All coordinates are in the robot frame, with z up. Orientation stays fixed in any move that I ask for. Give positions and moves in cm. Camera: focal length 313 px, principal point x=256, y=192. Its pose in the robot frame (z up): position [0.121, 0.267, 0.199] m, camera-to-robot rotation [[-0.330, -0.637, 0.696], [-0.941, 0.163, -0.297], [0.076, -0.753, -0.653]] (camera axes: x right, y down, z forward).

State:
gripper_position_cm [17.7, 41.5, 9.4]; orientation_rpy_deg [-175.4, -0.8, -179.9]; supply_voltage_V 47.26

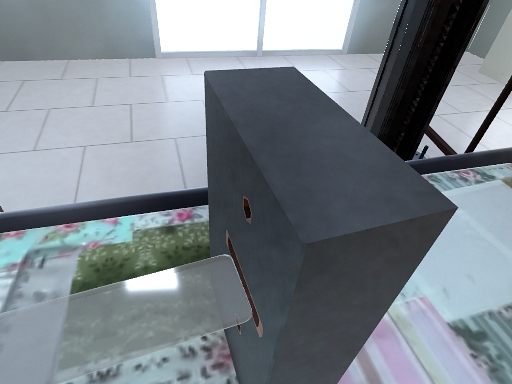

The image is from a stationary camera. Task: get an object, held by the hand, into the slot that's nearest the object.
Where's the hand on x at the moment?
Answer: 17.7
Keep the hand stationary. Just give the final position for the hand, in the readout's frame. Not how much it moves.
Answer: [17.7, 41.5, 9.4]
